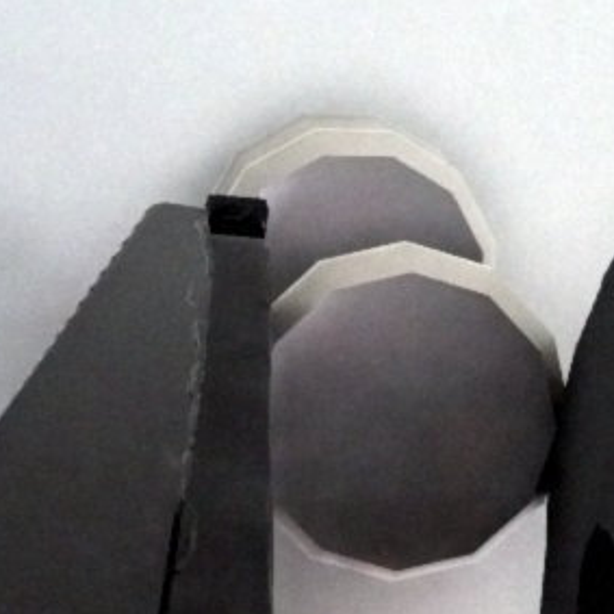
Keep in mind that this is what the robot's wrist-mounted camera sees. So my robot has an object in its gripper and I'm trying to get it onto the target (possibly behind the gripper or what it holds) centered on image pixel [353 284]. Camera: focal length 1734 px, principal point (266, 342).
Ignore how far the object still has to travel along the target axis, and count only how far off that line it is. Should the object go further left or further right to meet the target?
left

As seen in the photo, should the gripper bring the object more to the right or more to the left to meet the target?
It should bring it more to the left.

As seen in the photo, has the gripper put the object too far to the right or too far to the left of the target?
It has put it too far to the right.

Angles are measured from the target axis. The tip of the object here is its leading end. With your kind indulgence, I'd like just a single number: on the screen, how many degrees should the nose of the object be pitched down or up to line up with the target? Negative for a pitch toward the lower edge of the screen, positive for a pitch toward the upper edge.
+4°

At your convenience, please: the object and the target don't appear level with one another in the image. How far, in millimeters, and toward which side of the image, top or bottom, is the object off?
Toward the bottom, 4 mm

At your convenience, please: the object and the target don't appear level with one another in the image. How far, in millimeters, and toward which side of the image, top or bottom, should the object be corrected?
Toward the top, 4 mm
